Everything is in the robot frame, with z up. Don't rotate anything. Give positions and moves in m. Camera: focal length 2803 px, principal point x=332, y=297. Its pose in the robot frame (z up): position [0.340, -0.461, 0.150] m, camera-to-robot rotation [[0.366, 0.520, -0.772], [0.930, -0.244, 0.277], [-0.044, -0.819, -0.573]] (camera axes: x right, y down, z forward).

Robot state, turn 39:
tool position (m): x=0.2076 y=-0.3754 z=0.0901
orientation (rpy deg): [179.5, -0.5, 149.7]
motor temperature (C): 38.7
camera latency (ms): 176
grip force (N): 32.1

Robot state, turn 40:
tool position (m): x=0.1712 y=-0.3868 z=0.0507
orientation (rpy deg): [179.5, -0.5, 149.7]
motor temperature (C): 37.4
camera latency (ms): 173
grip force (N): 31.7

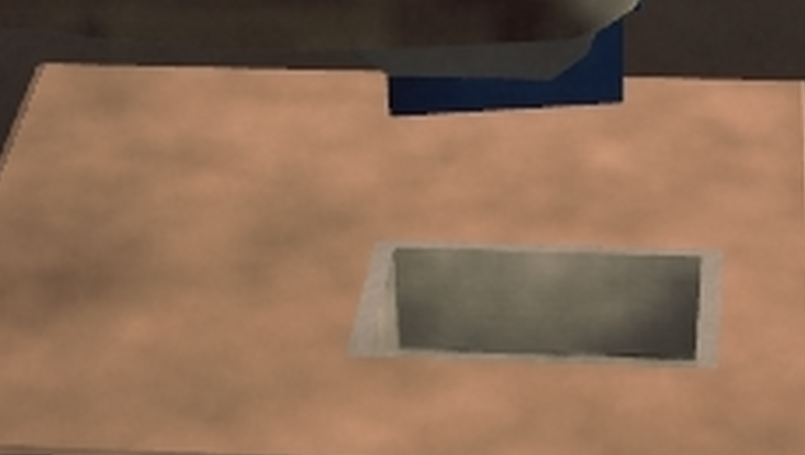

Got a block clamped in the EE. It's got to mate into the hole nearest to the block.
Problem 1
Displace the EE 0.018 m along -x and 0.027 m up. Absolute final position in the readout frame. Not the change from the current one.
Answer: x=0.1532 y=-0.3868 z=0.0777
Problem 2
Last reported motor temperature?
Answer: 37.4 C
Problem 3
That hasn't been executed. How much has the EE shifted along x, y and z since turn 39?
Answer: x=-0.0364 y=-0.0114 z=-0.0394
